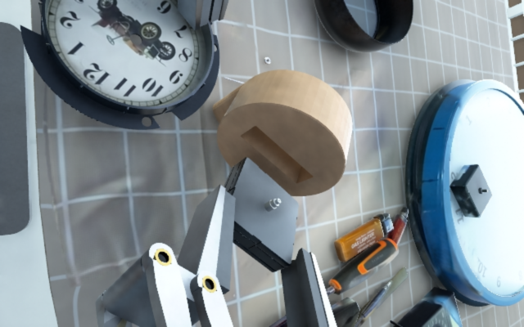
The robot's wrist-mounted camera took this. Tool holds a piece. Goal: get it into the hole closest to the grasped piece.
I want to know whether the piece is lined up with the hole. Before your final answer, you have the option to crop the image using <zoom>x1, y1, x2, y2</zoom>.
<zoom>180, 90, 360, 270</zoom>
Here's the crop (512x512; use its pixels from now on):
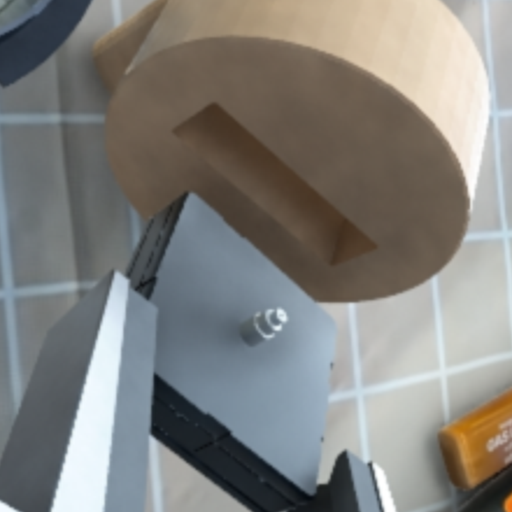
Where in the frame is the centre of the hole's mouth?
(277, 190)
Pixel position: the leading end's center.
(246, 269)
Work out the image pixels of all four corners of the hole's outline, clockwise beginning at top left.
(170, 131), (214, 101), (380, 247), (331, 266)
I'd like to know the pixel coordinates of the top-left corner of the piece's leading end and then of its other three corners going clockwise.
(150, 215), (189, 186), (339, 321), (297, 344)
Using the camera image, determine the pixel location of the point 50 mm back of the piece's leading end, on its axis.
(206, 422)
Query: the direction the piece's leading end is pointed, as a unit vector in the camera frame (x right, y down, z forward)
[0.19, -0.60, 0.78]
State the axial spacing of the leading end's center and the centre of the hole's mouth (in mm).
14.4 mm
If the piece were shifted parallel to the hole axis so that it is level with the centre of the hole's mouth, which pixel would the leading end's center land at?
(262, 228)
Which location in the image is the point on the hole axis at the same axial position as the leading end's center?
(260, 232)
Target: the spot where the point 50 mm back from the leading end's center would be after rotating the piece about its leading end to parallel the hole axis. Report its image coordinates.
(180, 443)
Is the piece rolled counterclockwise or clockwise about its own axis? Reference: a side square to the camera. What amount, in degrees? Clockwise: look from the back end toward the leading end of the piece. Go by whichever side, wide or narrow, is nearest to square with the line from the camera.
Clockwise, 34.0°
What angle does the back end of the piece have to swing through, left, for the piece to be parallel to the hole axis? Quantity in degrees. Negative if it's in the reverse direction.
+4.0
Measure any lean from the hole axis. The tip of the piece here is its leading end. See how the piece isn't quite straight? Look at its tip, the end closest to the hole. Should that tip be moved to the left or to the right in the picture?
Right
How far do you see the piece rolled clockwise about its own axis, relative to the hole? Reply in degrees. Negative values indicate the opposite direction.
+0.3
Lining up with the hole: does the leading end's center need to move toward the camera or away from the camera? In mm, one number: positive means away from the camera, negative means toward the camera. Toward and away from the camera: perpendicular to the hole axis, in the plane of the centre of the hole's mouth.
-17.0
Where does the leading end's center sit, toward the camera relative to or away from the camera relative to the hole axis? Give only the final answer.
Away
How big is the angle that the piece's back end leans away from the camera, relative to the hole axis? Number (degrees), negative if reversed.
-13.8
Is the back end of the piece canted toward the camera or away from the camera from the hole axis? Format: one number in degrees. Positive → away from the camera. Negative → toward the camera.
-13.8
